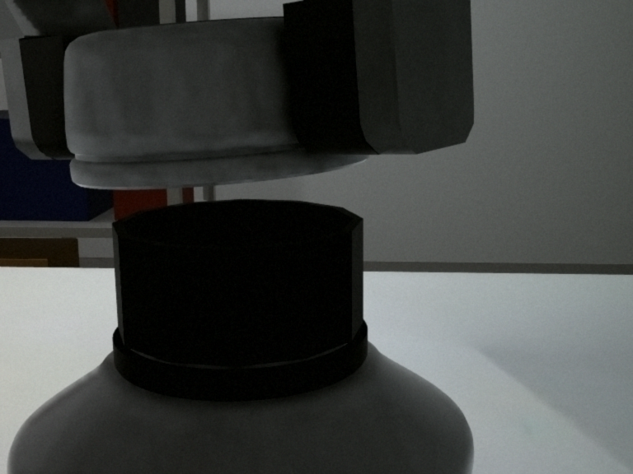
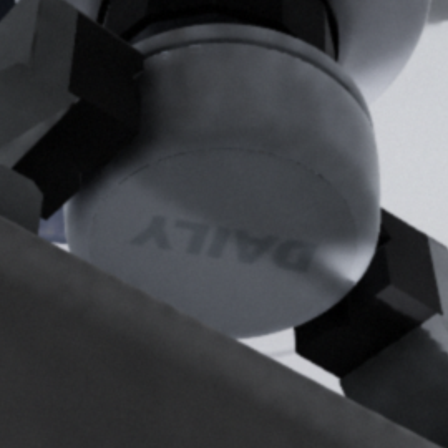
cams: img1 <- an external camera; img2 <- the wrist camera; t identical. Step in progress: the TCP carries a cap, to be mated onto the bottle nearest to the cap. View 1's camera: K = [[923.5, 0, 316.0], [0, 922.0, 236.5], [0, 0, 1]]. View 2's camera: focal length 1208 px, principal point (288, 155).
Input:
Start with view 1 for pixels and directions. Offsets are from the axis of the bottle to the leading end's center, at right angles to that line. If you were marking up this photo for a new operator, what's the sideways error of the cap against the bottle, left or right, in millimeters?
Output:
Left, 1.8 mm

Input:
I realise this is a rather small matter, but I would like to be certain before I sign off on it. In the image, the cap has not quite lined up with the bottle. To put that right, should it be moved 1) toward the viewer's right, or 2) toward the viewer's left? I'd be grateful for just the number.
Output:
1

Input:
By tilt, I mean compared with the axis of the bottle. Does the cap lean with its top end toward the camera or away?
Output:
away

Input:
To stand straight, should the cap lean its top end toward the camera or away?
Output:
toward

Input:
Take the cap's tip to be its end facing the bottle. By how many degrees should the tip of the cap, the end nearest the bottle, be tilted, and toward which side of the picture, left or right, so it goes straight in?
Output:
3.6° to the left

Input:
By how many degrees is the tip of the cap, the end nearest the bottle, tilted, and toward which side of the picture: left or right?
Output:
3.6° to the right
